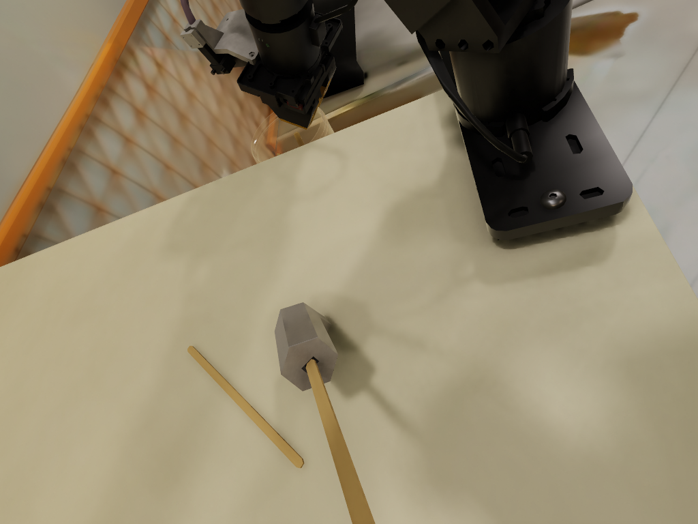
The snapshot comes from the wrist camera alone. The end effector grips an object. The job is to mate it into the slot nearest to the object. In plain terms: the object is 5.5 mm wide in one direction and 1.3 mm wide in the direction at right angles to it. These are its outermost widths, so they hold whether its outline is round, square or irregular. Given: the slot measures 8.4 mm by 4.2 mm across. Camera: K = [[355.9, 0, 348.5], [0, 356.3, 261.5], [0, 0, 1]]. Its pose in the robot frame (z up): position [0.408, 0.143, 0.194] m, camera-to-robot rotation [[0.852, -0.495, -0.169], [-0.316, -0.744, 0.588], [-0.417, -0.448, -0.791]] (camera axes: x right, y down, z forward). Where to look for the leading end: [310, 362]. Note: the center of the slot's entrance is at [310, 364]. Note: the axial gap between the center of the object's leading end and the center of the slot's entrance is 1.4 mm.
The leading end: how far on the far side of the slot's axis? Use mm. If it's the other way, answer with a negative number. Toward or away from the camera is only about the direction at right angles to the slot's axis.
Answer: -2
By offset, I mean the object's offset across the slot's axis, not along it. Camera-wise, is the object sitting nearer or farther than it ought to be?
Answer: nearer
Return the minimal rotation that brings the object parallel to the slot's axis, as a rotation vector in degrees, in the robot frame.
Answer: [0, 0, 0]
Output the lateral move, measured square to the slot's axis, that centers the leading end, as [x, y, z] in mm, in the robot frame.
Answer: [-0.9, -1.3, -1.5]
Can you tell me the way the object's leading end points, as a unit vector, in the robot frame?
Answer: [-0.28, 0.79, -0.55]
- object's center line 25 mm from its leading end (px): [319, 390]
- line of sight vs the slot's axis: 30 deg
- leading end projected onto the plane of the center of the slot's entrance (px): [309, 360]
